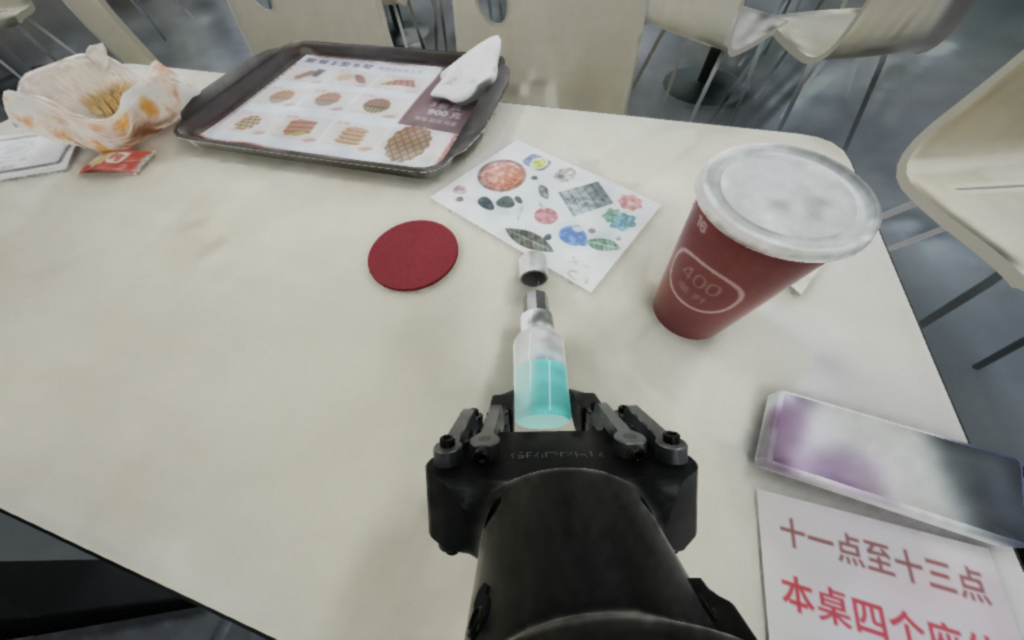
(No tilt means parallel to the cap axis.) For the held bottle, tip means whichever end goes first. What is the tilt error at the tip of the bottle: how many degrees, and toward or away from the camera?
5° away from the camera
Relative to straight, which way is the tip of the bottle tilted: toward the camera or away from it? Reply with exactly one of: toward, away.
away
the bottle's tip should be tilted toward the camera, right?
yes
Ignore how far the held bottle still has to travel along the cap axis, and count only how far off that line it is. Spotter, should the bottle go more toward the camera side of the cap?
No
